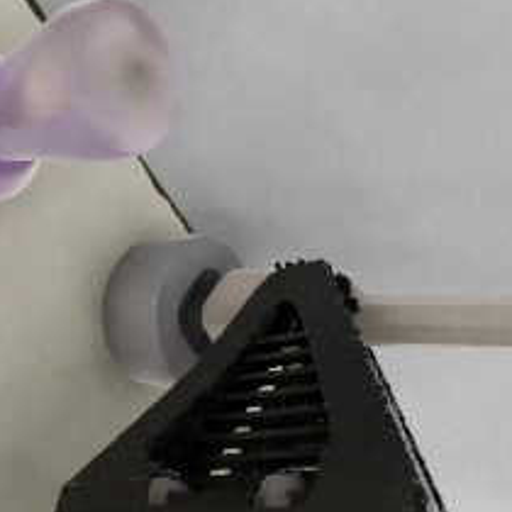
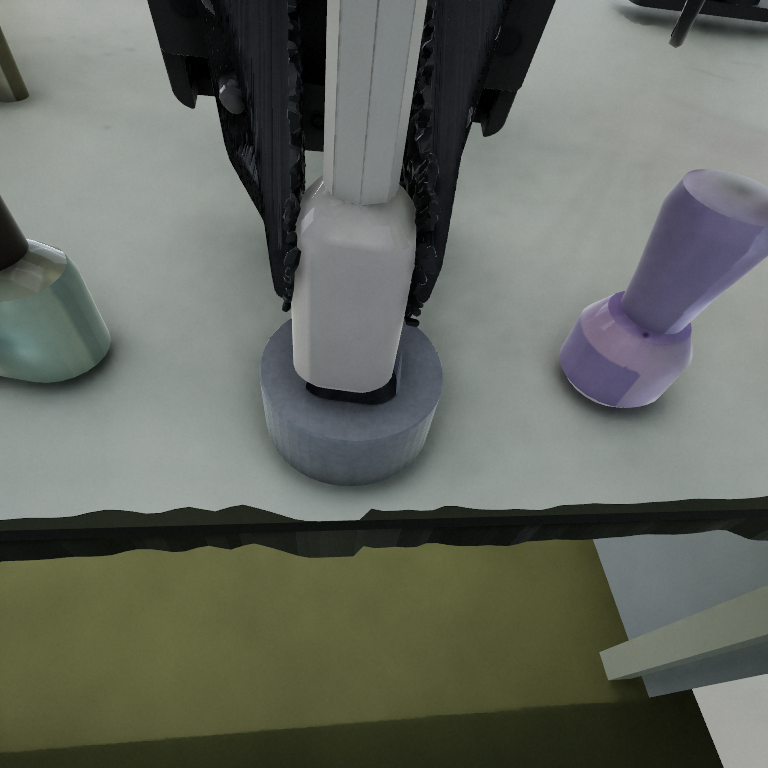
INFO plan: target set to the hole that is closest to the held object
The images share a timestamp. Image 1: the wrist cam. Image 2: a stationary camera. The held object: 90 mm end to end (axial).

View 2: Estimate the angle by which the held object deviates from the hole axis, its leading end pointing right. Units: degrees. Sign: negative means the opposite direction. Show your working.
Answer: Leading end at [345, 358]
50 mm back along its center line: [365, 136]
If it were straight, that would be at [360, 137]
The difference has a component of 4.7 px right
At about 6.68 px/mm, that's 4.7 / 6.68 = 0.7 mm
Its rear end leans asin(0.7 / 50) = 1° that way, so its leading end points left
So: -1

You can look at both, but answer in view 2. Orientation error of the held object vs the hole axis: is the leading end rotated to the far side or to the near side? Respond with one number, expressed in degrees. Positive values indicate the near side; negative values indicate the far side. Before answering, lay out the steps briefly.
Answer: Leading end at [345, 358]
50 mm back along its center line: [365, 136]
If it were straight, that would be at [360, 137]
The difference has a component of 0.9 px to the far side
At about 2.99 px/mm, that's 0.9 / 2.99 = 0.3 mm
Its rear end leans asin(0.3 / 50) = 0° that way
So: 0
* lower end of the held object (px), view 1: [226, 314]
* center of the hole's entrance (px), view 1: [209, 315]
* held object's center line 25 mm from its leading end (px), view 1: [304, 318]
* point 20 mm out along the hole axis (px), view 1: [269, 318]
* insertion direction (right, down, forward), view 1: [-0.84, 0.04, 0.54]
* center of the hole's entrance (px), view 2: [353, 363]
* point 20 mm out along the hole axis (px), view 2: [358, 300]
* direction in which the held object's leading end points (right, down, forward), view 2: [-0.12, 0.63, 0.77]
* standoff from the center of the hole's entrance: 3.9 mm
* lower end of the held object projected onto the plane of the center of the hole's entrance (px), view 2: [344, 369]
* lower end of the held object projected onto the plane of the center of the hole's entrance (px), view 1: [215, 314]

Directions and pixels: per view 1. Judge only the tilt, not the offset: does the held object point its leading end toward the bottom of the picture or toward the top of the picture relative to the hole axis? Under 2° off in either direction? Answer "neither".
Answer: neither
